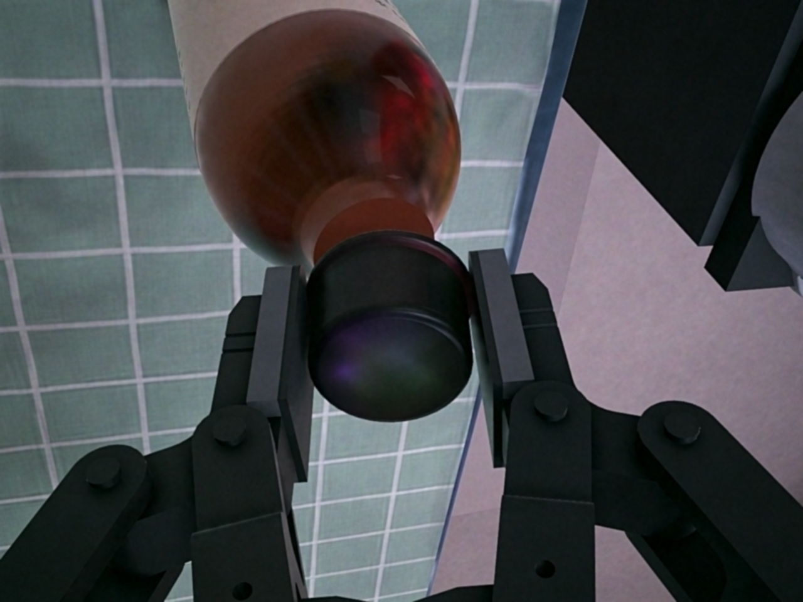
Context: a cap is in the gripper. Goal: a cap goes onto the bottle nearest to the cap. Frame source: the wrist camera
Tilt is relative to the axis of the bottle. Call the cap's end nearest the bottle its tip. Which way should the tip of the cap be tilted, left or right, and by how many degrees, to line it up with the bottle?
Left, 14 degrees
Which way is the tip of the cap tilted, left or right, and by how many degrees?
Right, 14 degrees
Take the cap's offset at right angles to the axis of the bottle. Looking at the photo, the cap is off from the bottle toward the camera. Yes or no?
No
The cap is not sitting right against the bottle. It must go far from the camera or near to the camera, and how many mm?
Near to the camera, by 2.1 mm.
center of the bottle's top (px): (375, 251)
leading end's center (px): (389, 296)
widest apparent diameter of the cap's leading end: 167 px
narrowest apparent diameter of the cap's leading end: 127 px
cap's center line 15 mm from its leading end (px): (390, 348)
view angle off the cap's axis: 41°
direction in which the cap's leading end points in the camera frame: [-0.02, -0.66, 0.76]
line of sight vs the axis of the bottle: 39°
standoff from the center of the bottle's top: 12.5 mm
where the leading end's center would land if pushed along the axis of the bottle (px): (374, 259)
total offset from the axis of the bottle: 2.3 mm
